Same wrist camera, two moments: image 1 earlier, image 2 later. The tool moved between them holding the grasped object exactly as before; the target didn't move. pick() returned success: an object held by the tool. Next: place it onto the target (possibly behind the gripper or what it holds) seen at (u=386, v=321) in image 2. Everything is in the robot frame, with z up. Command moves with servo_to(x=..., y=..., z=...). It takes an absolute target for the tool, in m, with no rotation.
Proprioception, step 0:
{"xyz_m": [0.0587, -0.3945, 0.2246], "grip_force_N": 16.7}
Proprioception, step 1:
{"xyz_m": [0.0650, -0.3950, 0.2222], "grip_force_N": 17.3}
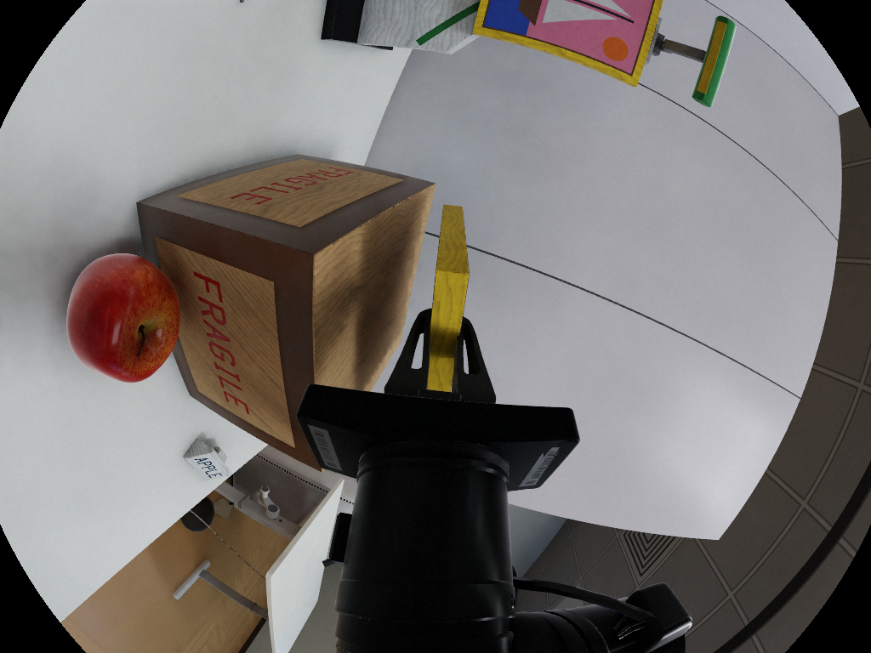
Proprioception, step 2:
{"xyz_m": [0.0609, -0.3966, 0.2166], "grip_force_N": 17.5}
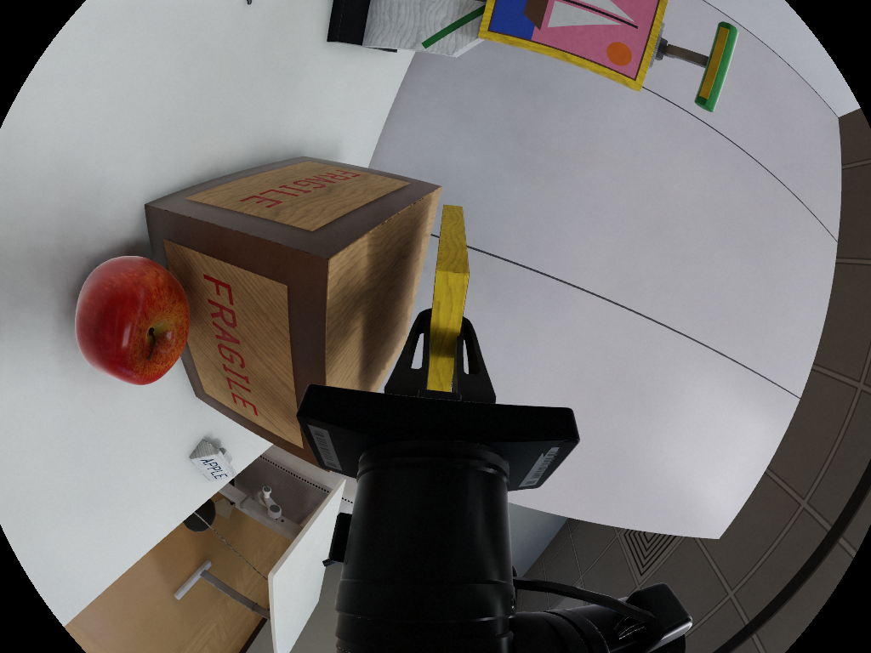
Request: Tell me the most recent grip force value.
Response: 17.5 N
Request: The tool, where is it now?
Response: [0.0609, -0.3966, 0.2166]
